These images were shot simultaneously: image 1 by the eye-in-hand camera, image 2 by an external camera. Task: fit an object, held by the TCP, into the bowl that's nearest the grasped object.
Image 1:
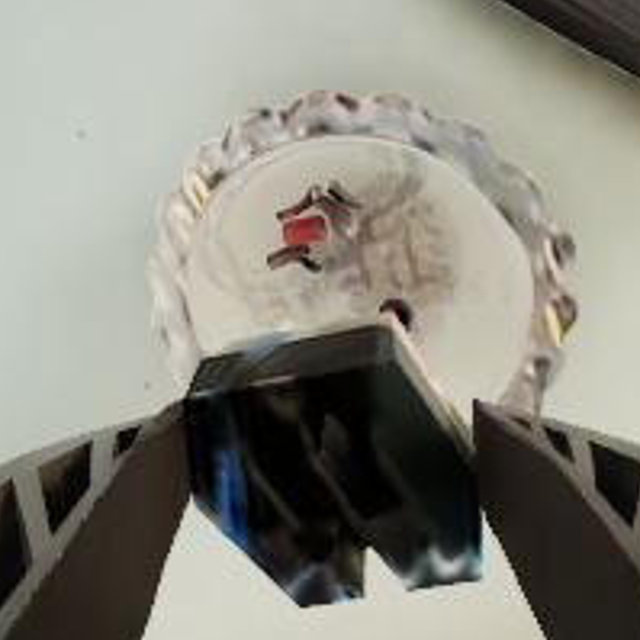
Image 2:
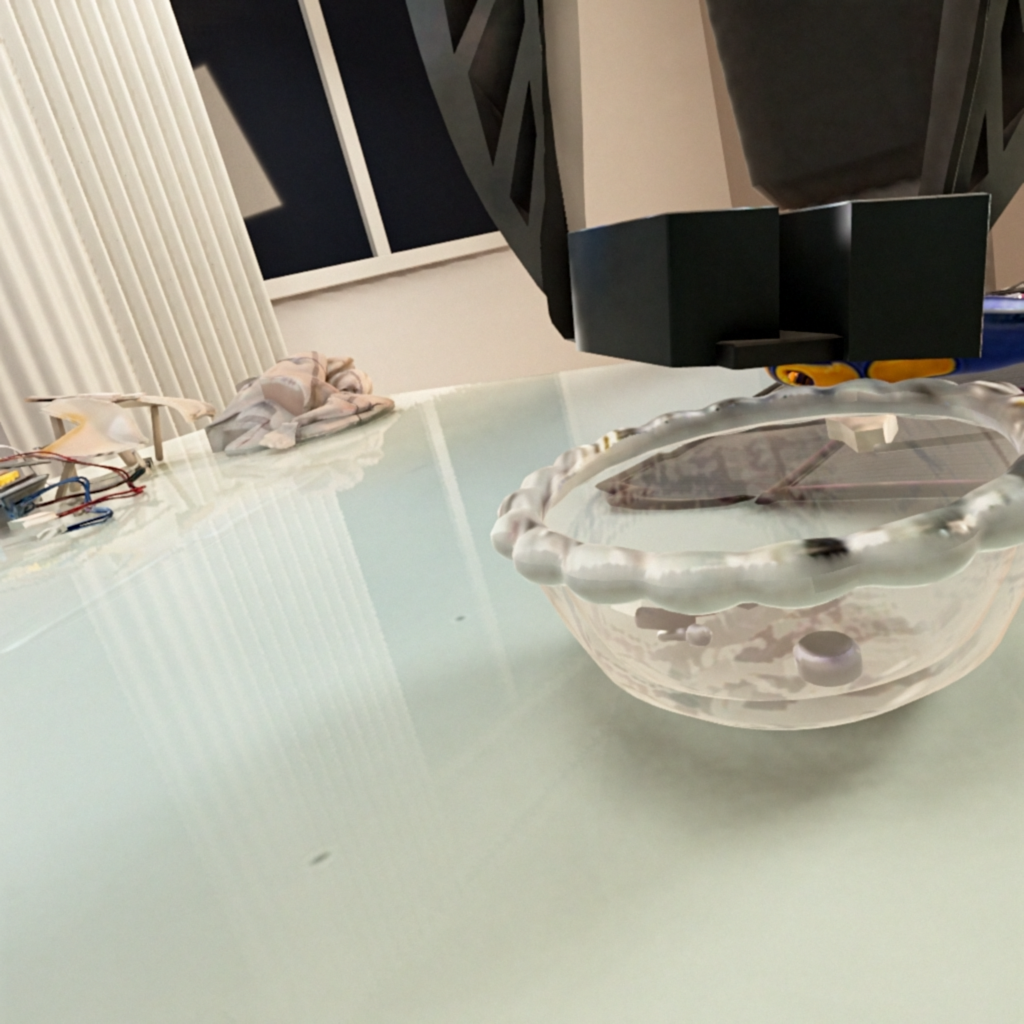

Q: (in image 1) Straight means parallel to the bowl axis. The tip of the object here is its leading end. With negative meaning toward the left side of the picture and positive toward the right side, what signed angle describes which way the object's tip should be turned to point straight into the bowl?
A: +9.8°
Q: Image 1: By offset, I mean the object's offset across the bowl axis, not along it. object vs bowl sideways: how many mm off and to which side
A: 4 mm, right
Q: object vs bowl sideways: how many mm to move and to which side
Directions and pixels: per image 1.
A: 4 mm, left
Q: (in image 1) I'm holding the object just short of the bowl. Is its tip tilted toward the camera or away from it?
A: Away from the camera.
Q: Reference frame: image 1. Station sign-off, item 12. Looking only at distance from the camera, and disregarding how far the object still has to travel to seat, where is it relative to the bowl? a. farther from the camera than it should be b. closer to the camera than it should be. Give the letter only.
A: a
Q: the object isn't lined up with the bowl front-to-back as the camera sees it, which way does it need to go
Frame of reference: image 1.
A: forward, toward the camera
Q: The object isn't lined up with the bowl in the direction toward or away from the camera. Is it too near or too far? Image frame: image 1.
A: Too far
